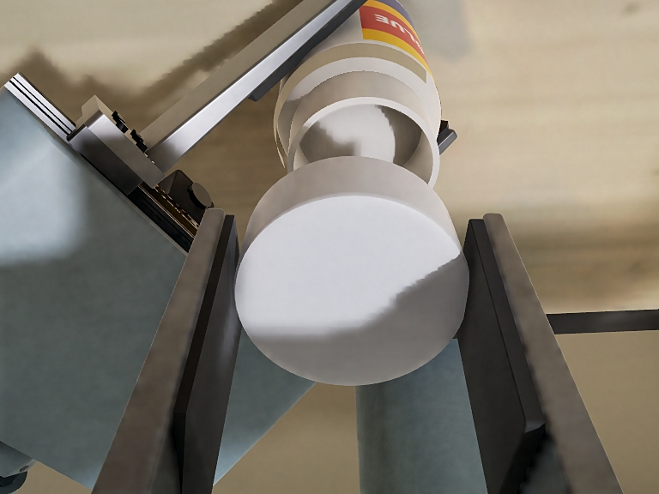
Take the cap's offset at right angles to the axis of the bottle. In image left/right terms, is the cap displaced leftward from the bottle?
Yes
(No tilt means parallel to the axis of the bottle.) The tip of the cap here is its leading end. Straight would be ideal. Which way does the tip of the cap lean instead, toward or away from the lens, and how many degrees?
Away from the lens, 8°
